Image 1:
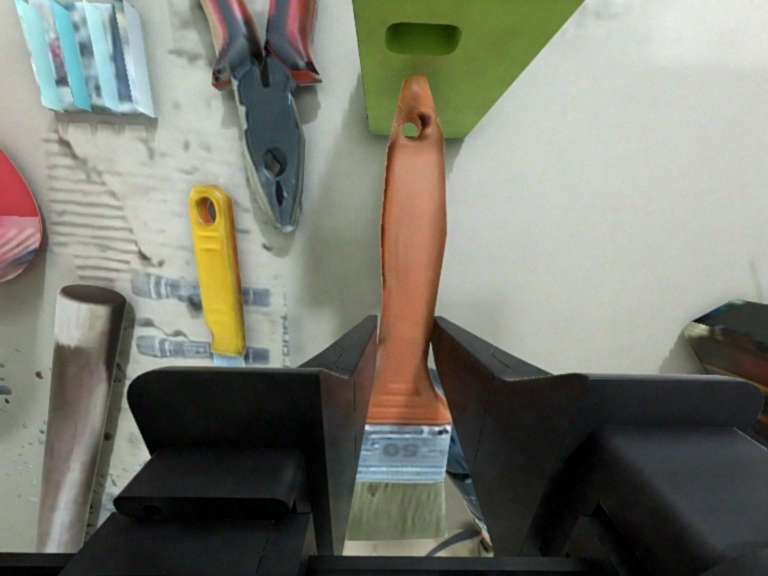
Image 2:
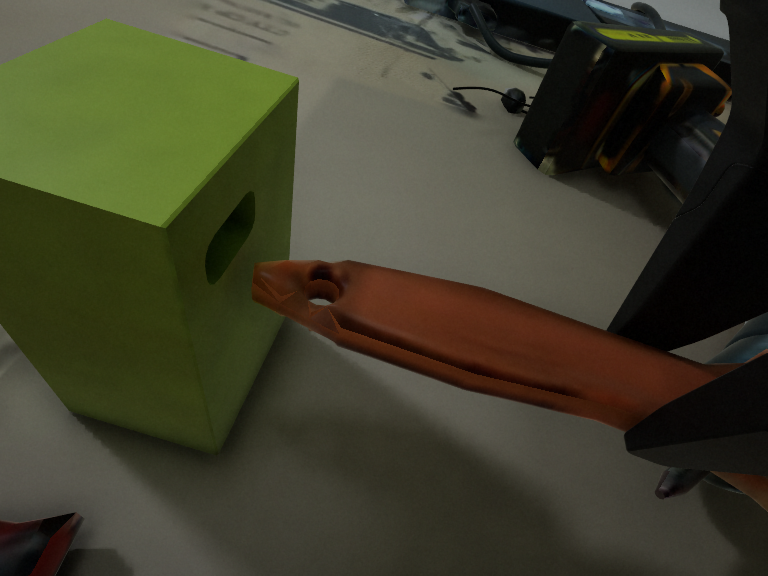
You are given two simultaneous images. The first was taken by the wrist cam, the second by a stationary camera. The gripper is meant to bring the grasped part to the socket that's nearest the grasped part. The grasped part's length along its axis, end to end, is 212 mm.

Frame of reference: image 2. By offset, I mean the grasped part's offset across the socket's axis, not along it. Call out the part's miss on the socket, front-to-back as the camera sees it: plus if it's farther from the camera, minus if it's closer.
+9.0 mm

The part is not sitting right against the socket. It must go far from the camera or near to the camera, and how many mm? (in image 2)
Near to the camera, by 9.0 mm.

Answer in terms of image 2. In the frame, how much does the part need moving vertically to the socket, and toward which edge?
6.7 mm, toward the top edge

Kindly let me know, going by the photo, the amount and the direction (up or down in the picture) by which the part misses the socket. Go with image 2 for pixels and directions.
Down, 6.7 mm
